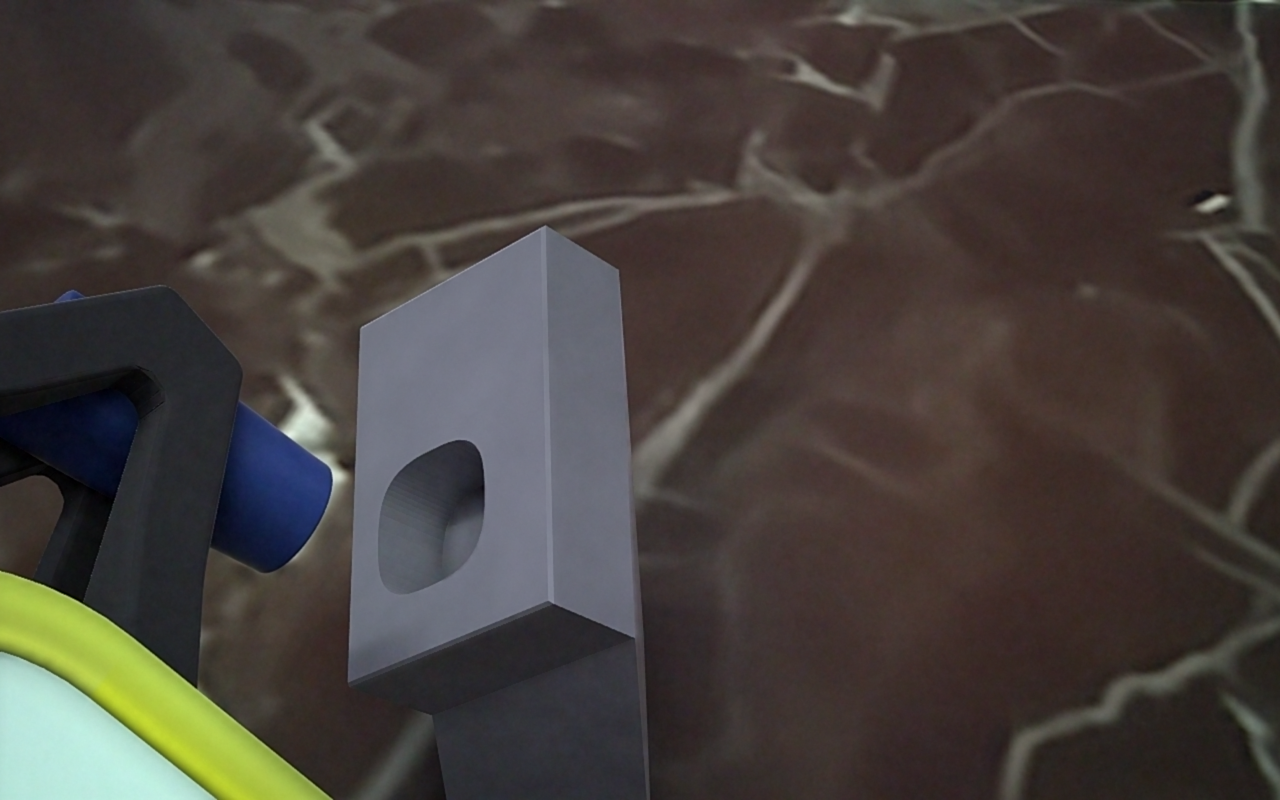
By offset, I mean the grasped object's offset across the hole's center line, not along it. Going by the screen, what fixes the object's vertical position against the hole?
Bring it higher
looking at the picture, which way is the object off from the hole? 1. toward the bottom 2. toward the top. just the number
1
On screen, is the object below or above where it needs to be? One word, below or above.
below
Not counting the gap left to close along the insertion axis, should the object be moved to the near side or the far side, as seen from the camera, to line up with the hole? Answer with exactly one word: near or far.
far
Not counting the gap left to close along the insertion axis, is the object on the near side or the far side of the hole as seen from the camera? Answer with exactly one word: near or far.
near
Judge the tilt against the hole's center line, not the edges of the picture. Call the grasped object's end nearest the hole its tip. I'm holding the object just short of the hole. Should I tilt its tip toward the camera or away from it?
Away from the camera.
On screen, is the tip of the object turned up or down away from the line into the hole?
down
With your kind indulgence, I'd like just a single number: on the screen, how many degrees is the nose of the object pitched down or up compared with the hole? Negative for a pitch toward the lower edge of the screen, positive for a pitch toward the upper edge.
-8°
